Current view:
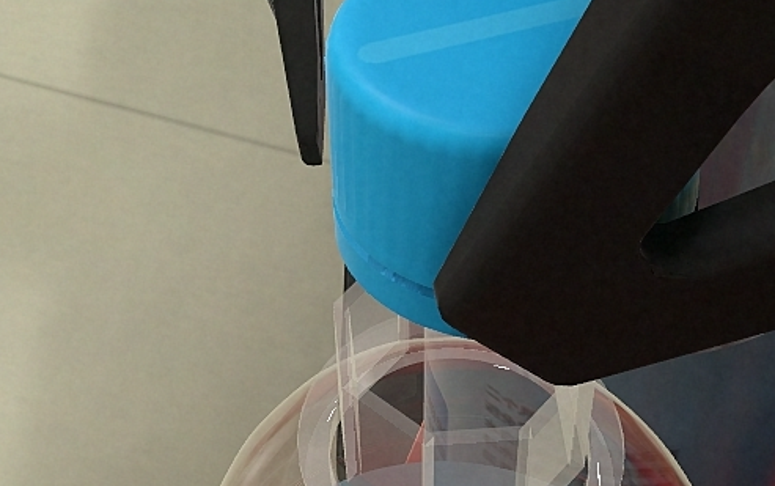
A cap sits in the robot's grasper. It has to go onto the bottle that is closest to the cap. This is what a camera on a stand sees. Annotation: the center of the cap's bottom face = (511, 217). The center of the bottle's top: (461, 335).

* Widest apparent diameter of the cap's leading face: 360 px
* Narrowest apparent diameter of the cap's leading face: 234 px
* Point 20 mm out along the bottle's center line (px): (465, 201)
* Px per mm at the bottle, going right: 11.2
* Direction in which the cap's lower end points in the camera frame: [0.15, 0.76, 0.63]
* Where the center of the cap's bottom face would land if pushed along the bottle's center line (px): (504, 328)

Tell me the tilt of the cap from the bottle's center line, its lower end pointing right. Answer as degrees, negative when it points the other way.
2

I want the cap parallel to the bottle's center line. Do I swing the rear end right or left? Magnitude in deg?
2° right

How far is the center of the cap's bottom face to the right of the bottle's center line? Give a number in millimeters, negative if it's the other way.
4

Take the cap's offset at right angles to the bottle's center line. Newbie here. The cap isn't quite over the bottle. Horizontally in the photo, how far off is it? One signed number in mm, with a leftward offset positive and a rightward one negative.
-4 mm

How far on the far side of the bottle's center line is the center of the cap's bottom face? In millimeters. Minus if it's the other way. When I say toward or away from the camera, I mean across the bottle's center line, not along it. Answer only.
1

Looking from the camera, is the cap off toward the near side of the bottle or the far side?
Far side

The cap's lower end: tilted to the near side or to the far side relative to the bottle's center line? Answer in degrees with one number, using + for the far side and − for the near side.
-11
